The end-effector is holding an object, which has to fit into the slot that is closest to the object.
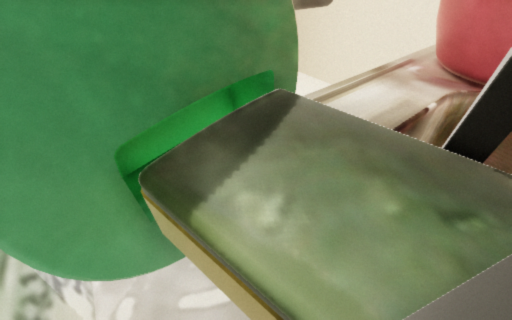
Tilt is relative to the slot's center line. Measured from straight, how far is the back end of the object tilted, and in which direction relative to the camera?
3°, away from the camera
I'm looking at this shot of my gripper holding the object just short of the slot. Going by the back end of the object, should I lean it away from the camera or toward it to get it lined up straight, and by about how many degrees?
Toward the camera, 3°
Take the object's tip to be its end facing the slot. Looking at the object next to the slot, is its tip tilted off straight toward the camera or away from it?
Its tip is tilted off toward the camera.
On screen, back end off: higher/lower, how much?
Lower, 3°
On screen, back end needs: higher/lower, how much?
Higher, 3°
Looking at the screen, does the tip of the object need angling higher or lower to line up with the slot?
Lower
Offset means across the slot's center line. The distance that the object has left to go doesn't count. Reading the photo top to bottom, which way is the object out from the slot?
Toward the bottom
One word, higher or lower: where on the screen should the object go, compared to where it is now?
higher
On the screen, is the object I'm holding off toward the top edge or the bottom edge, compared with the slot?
bottom
